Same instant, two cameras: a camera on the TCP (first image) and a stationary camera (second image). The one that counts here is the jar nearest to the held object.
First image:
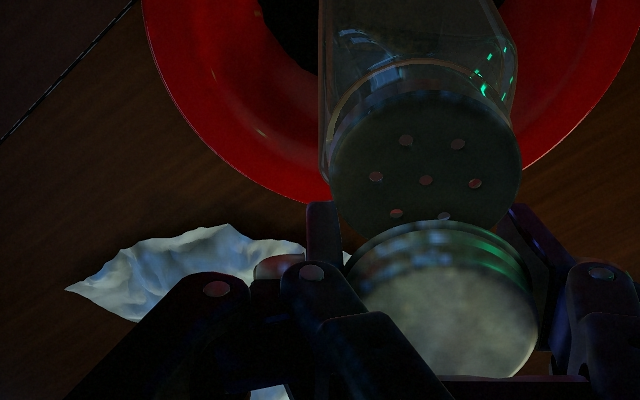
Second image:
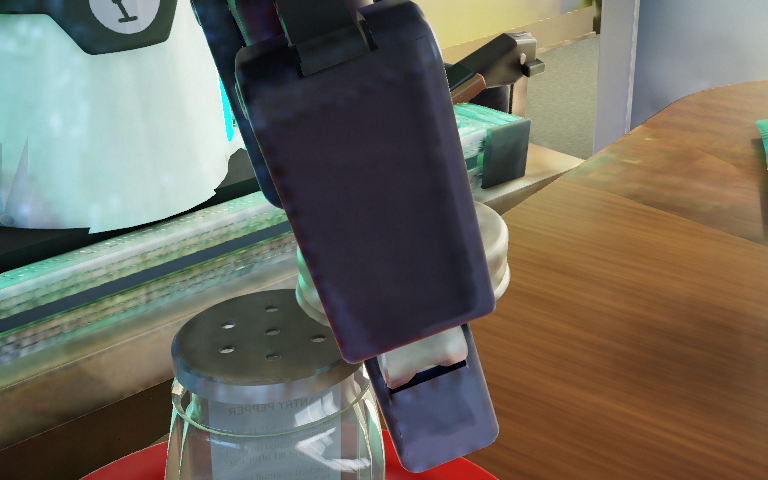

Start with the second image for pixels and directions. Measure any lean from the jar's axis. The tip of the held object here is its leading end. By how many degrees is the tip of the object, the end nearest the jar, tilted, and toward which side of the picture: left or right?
1.6° to the right

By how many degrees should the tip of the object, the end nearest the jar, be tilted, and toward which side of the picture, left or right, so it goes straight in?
1.6° to the left

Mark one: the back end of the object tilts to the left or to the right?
left

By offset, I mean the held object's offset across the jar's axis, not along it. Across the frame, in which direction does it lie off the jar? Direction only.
right

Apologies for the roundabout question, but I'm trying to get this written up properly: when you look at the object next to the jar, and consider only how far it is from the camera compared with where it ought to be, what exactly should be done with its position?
Move it closer to the camera

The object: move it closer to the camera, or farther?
Closer

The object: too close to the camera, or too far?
Too far
